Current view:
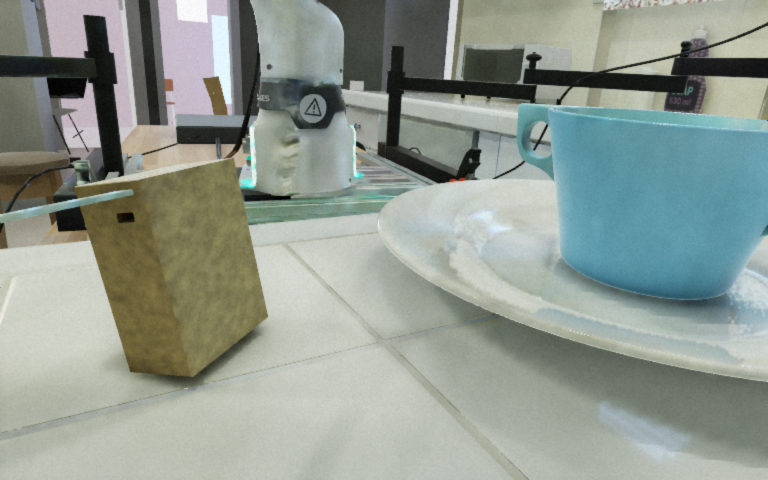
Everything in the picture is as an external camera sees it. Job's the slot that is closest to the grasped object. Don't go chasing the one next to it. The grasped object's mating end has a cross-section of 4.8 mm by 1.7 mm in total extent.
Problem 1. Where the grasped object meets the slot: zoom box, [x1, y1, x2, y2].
[40, 140, 190, 290]
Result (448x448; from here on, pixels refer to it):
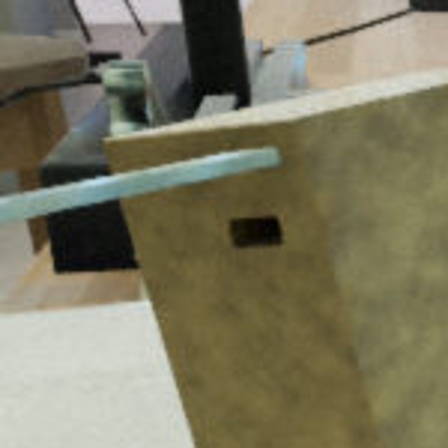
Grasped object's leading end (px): (261, 156)
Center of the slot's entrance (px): (255, 232)
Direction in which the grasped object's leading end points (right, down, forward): [0.34, -0.28, 0.90]
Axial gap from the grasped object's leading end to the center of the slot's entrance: 1.9 mm
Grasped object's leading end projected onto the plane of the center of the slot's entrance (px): (279, 152)
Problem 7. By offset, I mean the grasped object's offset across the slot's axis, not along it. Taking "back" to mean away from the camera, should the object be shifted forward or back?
back
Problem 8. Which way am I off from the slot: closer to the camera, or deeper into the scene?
Closer to the camera.
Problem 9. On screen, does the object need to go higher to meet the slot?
No
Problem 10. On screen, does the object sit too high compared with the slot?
Yes
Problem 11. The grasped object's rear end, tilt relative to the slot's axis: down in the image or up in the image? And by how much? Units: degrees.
Up, 1°
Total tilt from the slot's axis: 1°
